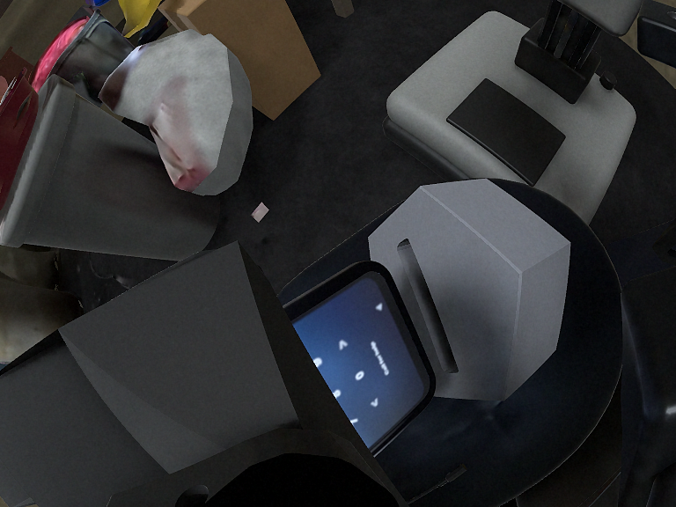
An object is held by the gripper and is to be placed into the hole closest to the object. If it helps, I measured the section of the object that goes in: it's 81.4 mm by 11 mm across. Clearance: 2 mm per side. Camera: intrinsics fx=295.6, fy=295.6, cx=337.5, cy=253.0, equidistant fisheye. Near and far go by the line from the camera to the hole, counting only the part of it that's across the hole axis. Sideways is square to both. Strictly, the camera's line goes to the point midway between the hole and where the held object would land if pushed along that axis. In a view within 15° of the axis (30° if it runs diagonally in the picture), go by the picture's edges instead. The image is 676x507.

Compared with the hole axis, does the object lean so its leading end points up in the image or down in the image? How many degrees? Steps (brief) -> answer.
Leading end at (409, 327)
30 mm back along its center line: (364, 365)
If it were straight, that would be at (355, 350)
The difference has a component of 17.6 px down in the image
At about 2.28 px/mm, that's 17.6 / 2.28 = 7.7 mm
Its rear end leans asin(7.7 / 30) = 15° that way, so its leading end points up in the image
Answer: 15° up

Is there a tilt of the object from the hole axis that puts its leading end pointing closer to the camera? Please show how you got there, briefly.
If it were straight, the object would be seen about 58° from end-on
It's seen about 57° from end-on
Its rear end leans 58 - 57 = 1° closer to the camera, so its leading end points farther from the camera
Answer: no

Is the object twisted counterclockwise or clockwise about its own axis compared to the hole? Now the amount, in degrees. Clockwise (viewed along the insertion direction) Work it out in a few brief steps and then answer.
Across its leading end, its midline runs from (381, 265) to (432, 378)
Matched to the hole, that would run from (371, 269) to (443, 380)
So it's rolled about 15° clockwise
Answer: 15° clockwise

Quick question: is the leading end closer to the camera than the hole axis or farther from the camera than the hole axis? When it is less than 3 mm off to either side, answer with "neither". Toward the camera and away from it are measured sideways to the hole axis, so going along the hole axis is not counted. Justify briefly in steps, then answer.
Leading end at (409, 327), hole at (427, 307)
Gap along the axis ≈ 29.8 mm
Pushed straight in, it lands at (452, 307)
Its miss has a component of 23.0 px closer to the camera
Scale that way ≈ 1.12 px/mm
Offset = 23.0 / 1.12 = 20.5 mm
Answer: closer

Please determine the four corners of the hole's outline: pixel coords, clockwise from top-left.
(395, 246), (407, 236), (459, 372), (443, 373)

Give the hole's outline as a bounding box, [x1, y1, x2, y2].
[395, 236, 459, 373]

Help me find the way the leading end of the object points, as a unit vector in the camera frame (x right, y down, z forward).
[0.76, -0.43, 0.49]

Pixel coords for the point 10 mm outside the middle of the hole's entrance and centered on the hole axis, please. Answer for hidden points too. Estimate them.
(414, 313)

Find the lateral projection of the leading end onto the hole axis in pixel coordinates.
(386, 325)
